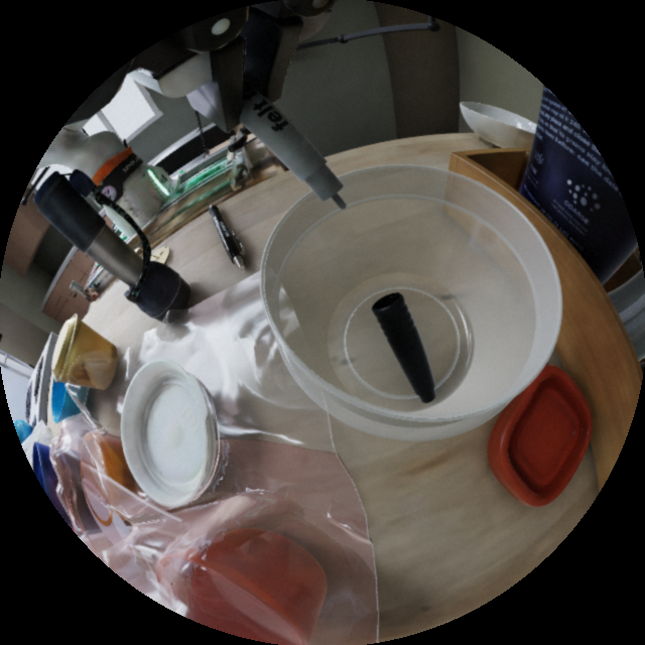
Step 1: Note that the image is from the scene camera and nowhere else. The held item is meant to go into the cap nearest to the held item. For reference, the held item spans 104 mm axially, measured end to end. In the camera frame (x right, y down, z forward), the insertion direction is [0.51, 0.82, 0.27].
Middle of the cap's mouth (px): (386, 300)
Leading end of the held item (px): (345, 208)
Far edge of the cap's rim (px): (384, 296)
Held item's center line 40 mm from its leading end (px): (267, 122)
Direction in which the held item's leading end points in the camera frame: [0.62, 0.56, 0.55]
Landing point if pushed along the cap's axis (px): (391, 294)
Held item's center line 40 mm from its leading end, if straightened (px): (288, 126)
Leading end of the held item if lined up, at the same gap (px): (337, 211)
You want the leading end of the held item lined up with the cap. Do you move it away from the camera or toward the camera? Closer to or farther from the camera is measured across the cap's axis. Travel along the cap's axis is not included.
Toward
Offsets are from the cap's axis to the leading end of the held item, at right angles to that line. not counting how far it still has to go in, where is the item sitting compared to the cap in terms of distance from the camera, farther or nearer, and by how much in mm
farther, 4.3 mm
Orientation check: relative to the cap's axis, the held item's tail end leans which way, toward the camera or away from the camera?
Toward
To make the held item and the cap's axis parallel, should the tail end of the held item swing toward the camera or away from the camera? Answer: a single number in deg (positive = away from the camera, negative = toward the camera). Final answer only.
22
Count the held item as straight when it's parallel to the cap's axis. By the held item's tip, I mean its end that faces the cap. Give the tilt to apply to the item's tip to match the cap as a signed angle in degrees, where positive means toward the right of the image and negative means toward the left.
-7°
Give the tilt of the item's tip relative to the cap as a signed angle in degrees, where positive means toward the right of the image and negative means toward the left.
+7°
